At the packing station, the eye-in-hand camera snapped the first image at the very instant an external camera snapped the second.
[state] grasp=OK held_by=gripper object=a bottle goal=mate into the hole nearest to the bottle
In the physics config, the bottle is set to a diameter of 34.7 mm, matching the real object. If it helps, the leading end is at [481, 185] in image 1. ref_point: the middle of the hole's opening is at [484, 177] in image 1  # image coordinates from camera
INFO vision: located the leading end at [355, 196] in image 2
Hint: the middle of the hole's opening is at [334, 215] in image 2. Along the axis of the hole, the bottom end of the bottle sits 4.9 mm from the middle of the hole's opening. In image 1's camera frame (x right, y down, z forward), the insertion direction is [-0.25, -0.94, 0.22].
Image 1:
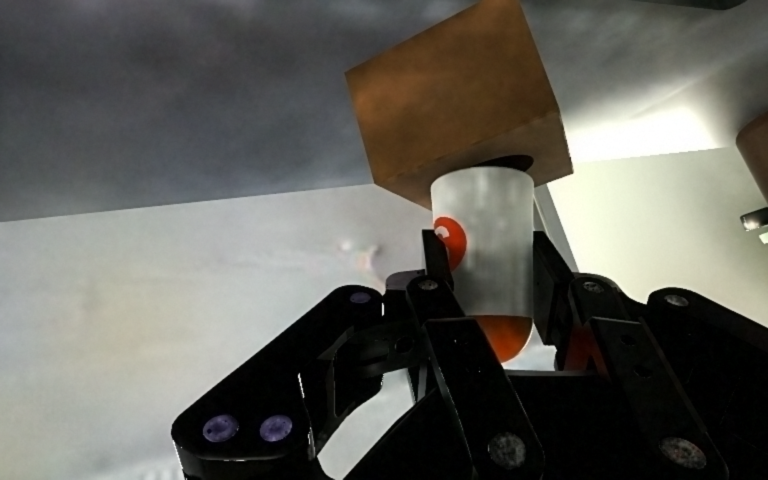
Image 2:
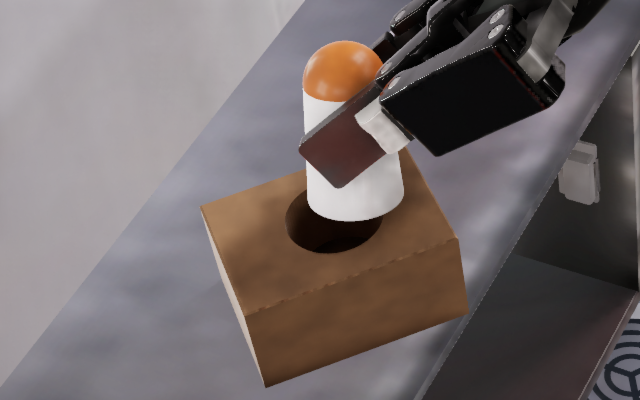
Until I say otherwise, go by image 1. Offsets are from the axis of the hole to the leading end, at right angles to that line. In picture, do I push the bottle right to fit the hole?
Yes
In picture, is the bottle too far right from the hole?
No
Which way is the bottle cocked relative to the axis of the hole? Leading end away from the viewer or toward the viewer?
away
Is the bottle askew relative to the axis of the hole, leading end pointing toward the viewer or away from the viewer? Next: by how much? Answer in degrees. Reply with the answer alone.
away, 6.2°
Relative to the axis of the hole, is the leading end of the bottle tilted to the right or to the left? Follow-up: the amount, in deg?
right, 14.4°
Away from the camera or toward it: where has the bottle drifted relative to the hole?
Toward it
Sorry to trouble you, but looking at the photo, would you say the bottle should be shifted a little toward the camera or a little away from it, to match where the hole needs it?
away
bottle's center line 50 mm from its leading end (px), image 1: [486, 332]
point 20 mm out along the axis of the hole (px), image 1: [501, 228]
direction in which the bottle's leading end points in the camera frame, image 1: [0.01, -0.97, 0.25]
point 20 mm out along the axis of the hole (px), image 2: [325, 177]
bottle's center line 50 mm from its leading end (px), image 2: [343, 71]
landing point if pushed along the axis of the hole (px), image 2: [357, 206]
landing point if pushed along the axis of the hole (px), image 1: [476, 172]
